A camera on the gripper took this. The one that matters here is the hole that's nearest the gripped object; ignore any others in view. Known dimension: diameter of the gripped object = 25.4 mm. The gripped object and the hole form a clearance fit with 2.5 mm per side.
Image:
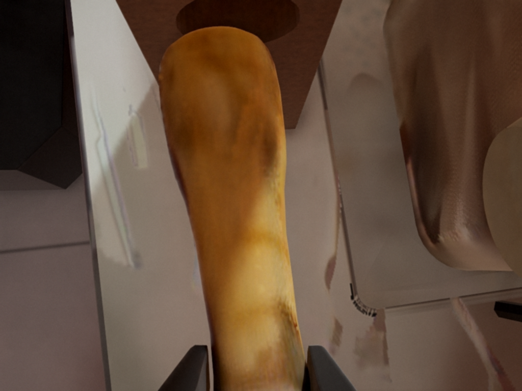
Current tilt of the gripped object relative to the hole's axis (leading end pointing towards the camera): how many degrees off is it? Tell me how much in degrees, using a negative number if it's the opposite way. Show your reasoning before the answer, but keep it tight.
If it were straight, the gripped object would be seen about 66° from end-on
It's seen about 65° from end-on
Its tail end leans 66 - 65 = 1° towards the camera, so its leading end points away from the camera
So: -1
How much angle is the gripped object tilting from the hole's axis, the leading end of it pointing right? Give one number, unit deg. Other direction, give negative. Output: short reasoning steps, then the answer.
Leading end at (212, 38)
50 mm back along its center line: (244, 268)
If it were straight, that would be at (226, 270)
The difference has a component of 18.2 px right
At about 4.9 px/mm, that's 18.2 / 4.9 = 3.7 mm
Its tail end leans asin(3.7 / 50) = 4° that way, so its leading end points left
So: -4
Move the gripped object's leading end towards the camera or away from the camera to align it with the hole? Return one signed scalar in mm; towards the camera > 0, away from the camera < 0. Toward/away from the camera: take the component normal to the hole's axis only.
-13.4
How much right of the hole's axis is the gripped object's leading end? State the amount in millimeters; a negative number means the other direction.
-6.3
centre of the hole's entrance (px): (238, 21)
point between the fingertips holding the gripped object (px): (257, 368)
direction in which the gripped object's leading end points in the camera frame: [-0.15, -0.98, 0.14]
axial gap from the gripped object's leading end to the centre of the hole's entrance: 9.8 mm
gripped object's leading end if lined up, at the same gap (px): (241, 60)
